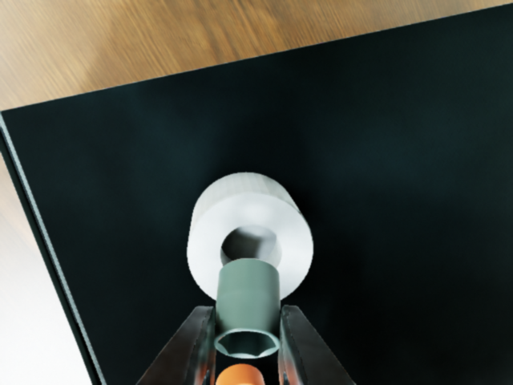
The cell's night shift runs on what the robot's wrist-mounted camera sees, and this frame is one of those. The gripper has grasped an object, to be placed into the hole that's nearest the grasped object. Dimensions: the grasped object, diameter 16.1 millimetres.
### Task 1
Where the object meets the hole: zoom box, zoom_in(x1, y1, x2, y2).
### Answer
zoom_in(100, 175, 310, 385)
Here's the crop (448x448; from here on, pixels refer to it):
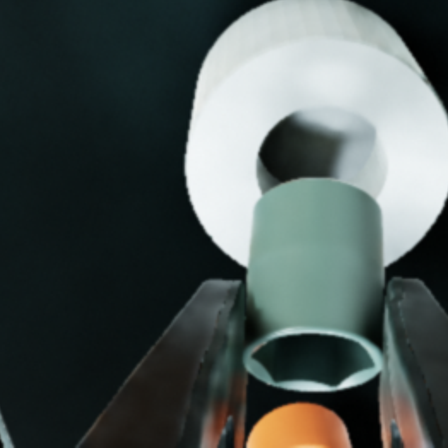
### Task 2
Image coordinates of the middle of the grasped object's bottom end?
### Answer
[317, 212]
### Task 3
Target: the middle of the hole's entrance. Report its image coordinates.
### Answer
[322, 167]
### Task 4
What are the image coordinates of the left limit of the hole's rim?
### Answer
[257, 180]
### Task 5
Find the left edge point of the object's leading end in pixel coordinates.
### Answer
[254, 215]
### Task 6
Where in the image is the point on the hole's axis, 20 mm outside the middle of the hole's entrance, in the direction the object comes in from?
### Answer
[338, 240]
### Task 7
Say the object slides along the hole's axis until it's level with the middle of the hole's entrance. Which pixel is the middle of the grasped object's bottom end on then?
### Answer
[310, 172]
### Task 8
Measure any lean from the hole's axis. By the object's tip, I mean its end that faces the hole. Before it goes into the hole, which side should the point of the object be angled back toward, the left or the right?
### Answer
It should be angled back toward the left.
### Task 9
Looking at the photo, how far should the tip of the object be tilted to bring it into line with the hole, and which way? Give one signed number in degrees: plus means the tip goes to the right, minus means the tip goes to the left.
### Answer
-11°
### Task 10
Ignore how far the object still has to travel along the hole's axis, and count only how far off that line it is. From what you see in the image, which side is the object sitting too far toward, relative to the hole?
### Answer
The left
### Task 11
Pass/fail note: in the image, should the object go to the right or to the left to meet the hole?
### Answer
To the right
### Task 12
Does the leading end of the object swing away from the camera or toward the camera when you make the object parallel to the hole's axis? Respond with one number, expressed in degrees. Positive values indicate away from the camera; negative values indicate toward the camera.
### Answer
+29
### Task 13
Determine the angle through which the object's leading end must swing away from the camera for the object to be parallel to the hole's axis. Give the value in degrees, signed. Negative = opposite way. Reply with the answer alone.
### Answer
+29
